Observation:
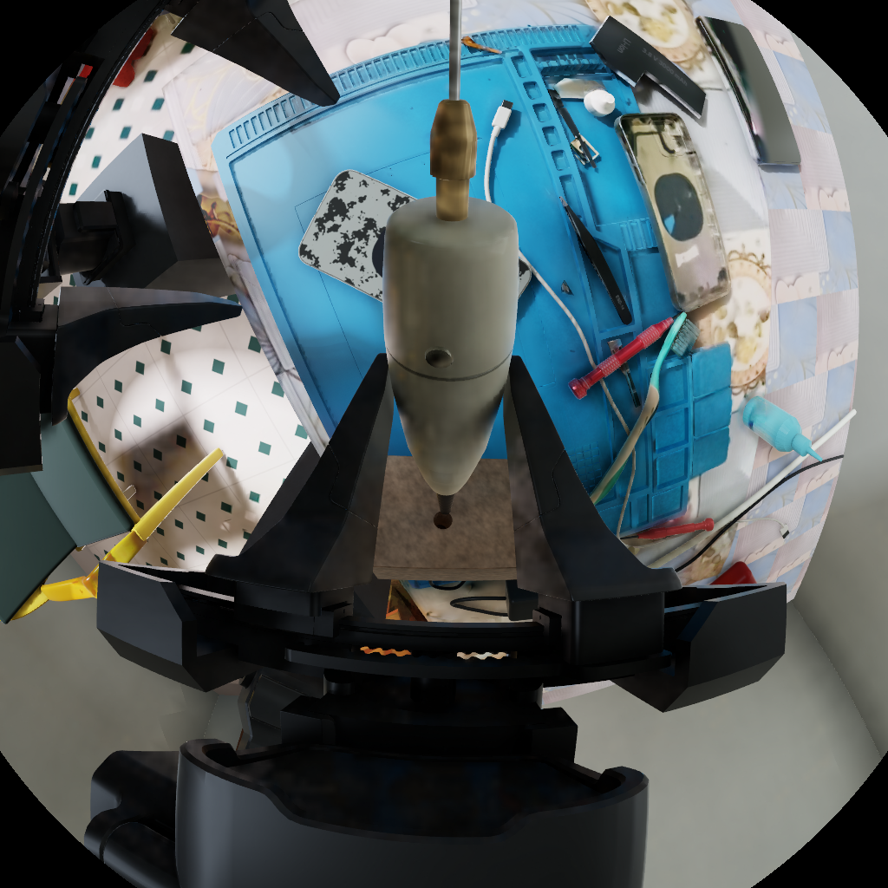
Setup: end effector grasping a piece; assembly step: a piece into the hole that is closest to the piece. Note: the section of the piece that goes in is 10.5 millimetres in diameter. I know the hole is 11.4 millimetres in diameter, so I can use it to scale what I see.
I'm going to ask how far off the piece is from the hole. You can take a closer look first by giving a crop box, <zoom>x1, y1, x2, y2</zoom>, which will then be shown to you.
<zoom>390, 480, 490, 580</zoom>
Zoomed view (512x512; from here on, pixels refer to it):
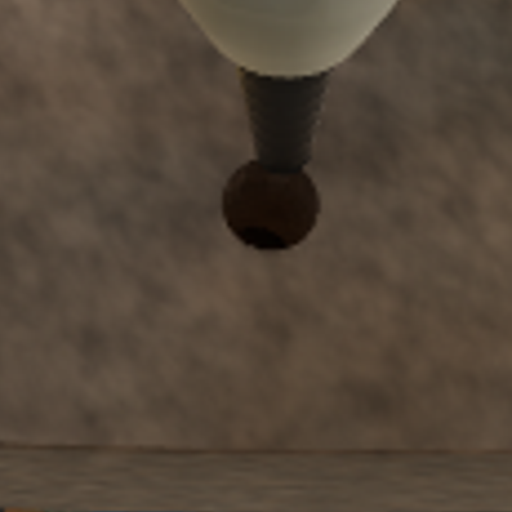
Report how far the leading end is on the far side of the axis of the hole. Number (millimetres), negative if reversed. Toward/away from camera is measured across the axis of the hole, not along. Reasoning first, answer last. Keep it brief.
Leading end at (283, 149), hole at (270, 204)
Gap along the axis ≈ 9.3 mm
Pushed straight in, it lands at (276, 174)
Its miss has a component of 30.6 px away from the camera
Scale that way ≈ 8.12 px/mm
Offset = 30.6 / 8.12 = 3.8 mm
Answer: 3.8
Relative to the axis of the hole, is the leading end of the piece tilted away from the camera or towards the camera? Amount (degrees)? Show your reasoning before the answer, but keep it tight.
Leading end at (283, 149)
30 mm back along its center line: (285, 41)
If it were straight, that would be at (307, 53)
The difference has a component of 7.3 px away from the camera
At about 9.42 px/mm, that's 7.3 / 9.42 = 0.8 mm
Its rear end leans asin(0.8 / 30) = 2° that way, so its leading end points towards the camera
Answer: towards, 2°
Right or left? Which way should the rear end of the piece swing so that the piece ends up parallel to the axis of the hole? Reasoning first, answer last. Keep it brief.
Leading end at (283, 149)
30 mm back along its center line: (285, 41)
If it were straight, that would be at (307, 53)
The difference has a component of 24.5 px left
At about 10.18 px/mm, that's 24.5 / 10.18 = 2.4 mm
Its rear end leans asin(2.4 / 30) = 5° that way, so its leading end points right
Answer: right
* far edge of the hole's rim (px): (282, 158)
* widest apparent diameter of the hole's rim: 98 px
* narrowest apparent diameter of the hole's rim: 92 px
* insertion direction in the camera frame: [-0.08, 0.47, 0.88]
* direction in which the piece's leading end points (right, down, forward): [-0.01, 0.51, 0.86]
